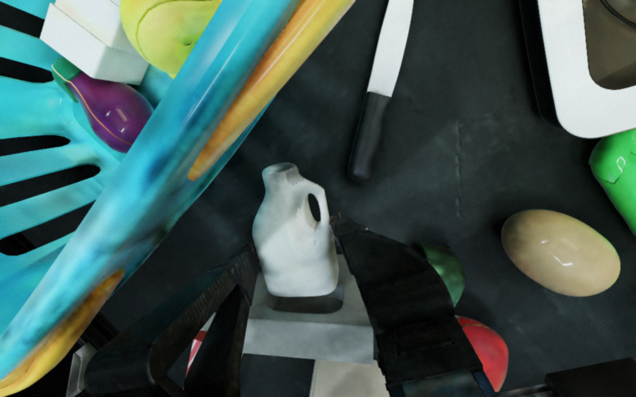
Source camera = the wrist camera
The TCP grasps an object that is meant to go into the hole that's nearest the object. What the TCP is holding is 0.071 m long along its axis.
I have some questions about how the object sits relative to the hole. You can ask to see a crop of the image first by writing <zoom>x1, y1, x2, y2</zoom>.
<zoom>220, 110, 470, 360</zoom>
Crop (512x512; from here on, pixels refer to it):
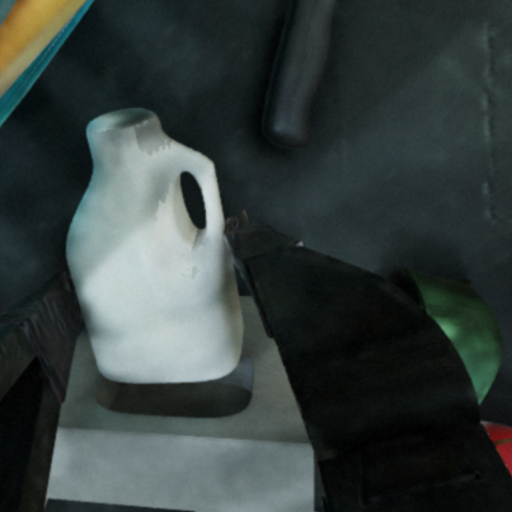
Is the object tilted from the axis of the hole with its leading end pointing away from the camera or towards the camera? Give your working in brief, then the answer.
If it were straight, the object would be seen about 58° from end-on
It's seen about 52° from end-on
Its tail end leans 58 - 52 = 6° towards the camera, so its leading end points away from the camera
Answer: Away
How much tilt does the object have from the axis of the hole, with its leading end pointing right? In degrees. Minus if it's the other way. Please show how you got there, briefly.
Leading end at [173, 349]
50 mm back along its center line: [139, 196]
If it were straight, that would be at [160, 185]
The difference has a component of 21.8 px left
At about 3.81 px/mm, that's 21.8 / 3.81 = 5.7 mm
Its tail end leans asin(5.7 / 50) = 7° that way, so its leading end points right
Answer: 7
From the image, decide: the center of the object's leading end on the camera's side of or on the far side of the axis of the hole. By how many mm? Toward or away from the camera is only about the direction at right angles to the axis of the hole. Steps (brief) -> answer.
Leading end at [173, 349], hole at [177, 379]
Gap along the axis ≈ 6.3 mm
Pushed straight in, it lands at [175, 368]
Its miss has a component of 10.8 px away from the camera
Scale that way ≈ 2.04 px/mm
Offset = 10.8 / 2.04 = 5.3 mm
Answer: Far side, 5.3 mm
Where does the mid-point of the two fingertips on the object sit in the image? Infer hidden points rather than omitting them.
[150, 254]
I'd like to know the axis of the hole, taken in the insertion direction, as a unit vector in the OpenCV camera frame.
[0.06, 0.96, 0.26]
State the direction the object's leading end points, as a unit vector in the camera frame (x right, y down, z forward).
[0.16, 0.91, 0.38]
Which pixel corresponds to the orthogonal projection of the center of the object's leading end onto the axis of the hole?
[175, 360]
